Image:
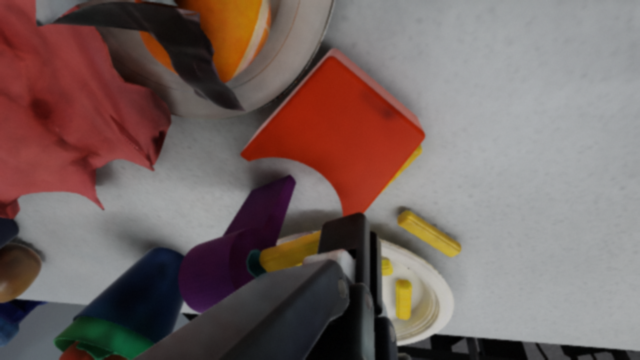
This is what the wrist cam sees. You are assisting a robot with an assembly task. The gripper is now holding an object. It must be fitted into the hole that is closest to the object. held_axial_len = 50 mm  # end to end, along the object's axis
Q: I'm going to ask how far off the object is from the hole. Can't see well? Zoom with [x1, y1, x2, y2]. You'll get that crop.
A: [220, 200, 330, 310]
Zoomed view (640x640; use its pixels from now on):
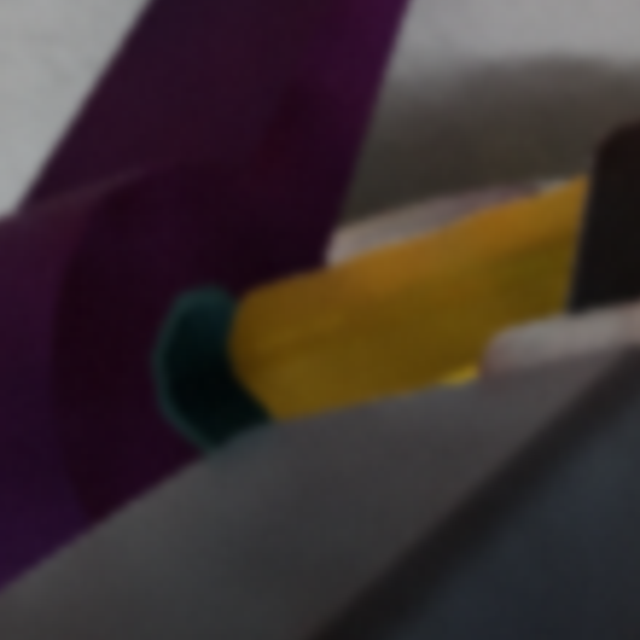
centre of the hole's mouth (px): (222, 377)
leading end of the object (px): (260, 363)
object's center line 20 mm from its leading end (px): (450, 300)
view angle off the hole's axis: 47°
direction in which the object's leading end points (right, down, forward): [-0.88, 0.36, 0.31]
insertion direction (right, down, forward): [-0.83, 0.31, 0.46]
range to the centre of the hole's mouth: 15.8 cm
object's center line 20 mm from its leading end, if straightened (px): (436, 320)
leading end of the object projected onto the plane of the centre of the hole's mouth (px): (248, 366)

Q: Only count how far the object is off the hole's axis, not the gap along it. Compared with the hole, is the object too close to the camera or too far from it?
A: Too far

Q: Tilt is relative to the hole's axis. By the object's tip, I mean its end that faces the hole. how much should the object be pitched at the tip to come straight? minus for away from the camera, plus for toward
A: -8°

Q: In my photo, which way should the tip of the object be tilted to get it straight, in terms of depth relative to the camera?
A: Away from the camera

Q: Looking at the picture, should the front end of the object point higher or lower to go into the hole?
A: higher

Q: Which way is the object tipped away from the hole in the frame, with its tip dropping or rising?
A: dropping
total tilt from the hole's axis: 9°
